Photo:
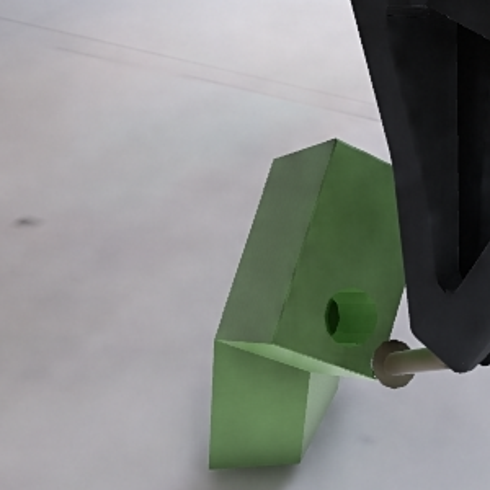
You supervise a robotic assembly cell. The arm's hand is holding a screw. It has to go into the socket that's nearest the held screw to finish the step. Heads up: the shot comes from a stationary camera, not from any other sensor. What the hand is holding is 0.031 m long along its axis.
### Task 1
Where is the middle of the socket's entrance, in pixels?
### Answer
(351, 317)

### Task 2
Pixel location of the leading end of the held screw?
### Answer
(388, 364)

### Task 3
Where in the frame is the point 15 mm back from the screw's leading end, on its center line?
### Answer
(421, 360)

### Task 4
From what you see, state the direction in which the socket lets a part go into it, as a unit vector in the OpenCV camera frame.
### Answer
[-0.50, 0.05, 0.86]

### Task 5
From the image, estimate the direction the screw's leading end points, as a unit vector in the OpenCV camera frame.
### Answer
[-0.44, 0.16, 0.88]

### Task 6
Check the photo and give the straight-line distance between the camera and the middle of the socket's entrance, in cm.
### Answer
21.4 cm

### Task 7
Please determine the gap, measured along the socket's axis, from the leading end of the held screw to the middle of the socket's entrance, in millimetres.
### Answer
13

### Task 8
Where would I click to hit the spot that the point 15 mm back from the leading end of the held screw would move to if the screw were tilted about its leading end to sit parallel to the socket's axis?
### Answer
(426, 368)

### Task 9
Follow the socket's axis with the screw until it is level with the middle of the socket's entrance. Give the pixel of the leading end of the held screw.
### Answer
(359, 361)

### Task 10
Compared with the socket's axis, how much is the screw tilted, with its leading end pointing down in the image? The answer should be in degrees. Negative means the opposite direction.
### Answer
+6

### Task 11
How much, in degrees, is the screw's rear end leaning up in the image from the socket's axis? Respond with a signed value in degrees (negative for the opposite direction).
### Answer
+6

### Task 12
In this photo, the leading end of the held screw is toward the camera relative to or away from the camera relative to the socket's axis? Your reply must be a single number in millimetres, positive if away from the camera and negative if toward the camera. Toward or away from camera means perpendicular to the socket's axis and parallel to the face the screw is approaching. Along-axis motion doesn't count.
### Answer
+3

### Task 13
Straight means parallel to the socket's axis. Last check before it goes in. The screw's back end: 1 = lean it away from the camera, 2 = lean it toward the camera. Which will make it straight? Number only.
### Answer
1

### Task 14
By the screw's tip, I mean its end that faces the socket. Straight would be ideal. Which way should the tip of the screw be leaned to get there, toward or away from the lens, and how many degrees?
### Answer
Toward the lens, 5°

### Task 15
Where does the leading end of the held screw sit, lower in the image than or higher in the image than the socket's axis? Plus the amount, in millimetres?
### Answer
10 mm lower

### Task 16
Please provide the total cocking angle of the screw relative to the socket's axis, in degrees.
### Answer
8
